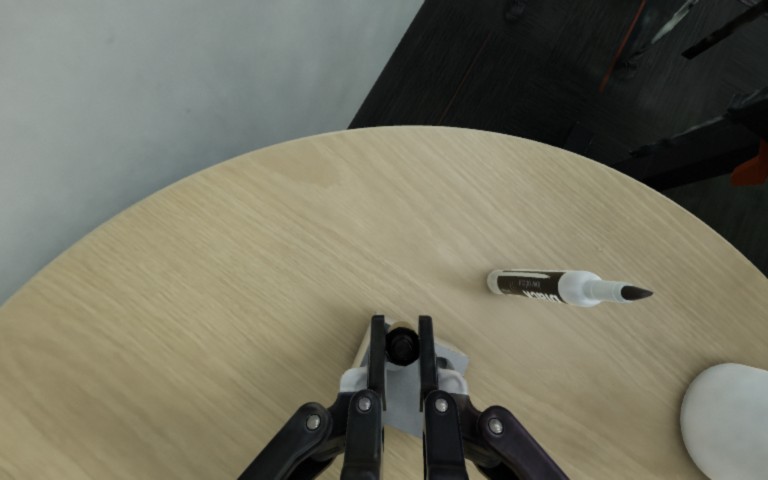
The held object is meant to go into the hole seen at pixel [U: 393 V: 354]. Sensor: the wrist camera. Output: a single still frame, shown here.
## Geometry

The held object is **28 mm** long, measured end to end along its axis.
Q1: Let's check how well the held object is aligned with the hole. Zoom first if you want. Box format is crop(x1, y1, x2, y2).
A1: crop(340, 260, 480, 400)
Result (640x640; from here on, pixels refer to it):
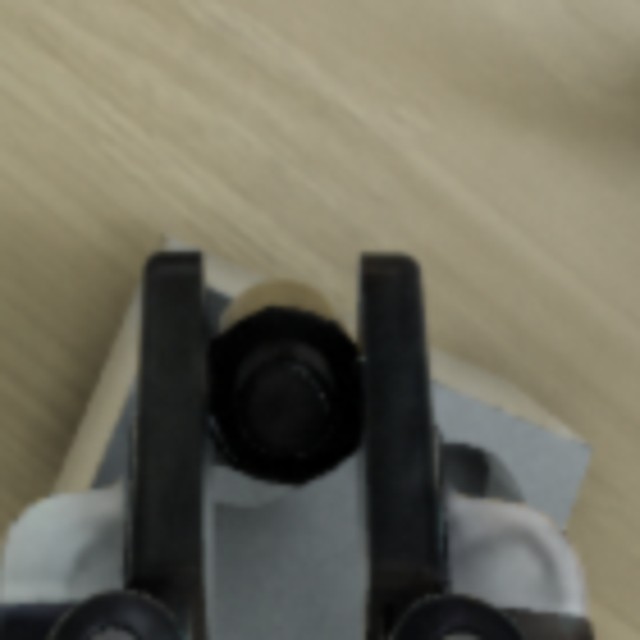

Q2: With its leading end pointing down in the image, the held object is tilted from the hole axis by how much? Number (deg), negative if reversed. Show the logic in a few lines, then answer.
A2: Leading end at (281, 347)
20 mm back along its center line: (284, 390)
If it were straight, that would be at (309, 387)
The difference has a component of 2.1 px down in the image
At about 9.74 px/mm, that's 2.1 / 9.74 = 0.2 mm
Its rear end leans asin(0.2 / 20) = 1° that way, so its leading end points up in the image
Final answer: -1

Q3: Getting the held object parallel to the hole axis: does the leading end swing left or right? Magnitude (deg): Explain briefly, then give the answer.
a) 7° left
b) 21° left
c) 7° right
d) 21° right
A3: Leading end at (281, 347)
20 mm back along its center line: (284, 390)
If it were straight, that would be at (309, 387)
The difference has a component of 24.1 px left
At about 9.36 px/mm, that's 24.1 / 9.36 = 2.6 mm
Its rear end leans asin(2.6 / 20) = 7° that way, so its leading end points right
Final answer: a

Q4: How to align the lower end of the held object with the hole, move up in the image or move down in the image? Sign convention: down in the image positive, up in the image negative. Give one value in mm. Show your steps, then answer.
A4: Leading end at (281, 347), hole at (245, 430)
Gap along the axis ≈ 14.6 mm
Pushed straight in, it lands at (265, 323)
Its miss has a component of 106.0 px up in the image
Scale that way ≈ 7.91 px/mm
Offset = 106.0 / 7.91 = 13.4 mm
Final answer: 13.4
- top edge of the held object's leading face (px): (281, 278)
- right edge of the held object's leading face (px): (350, 348)
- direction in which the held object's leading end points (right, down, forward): [0.04, 0.09, 0.99]
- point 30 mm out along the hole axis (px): (277, 505)
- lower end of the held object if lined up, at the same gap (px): (259, 463)
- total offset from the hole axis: 13.7 mm
